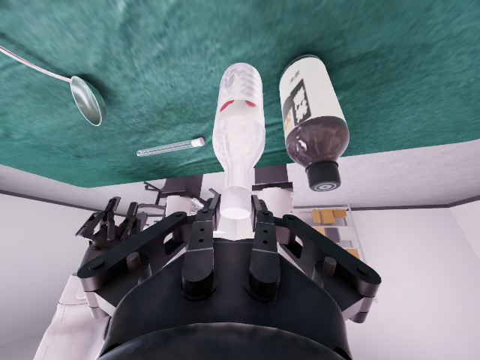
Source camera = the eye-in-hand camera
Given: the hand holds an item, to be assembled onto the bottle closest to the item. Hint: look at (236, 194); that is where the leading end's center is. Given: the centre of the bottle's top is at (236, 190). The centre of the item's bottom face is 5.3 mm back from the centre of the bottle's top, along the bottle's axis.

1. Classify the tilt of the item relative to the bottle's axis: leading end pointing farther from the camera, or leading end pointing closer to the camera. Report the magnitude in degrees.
10° farther

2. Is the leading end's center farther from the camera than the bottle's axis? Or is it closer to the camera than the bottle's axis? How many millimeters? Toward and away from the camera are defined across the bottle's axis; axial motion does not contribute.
Unclear from this view: probably between 11 mm closer and 2 mm farther. I'd look again from closer, or from another side.
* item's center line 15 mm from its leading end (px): (235, 207)
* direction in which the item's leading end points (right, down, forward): [0.02, -0.82, 0.57]
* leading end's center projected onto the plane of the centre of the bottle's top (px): (236, 189)
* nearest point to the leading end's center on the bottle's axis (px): (236, 194)
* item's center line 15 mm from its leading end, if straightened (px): (235, 208)
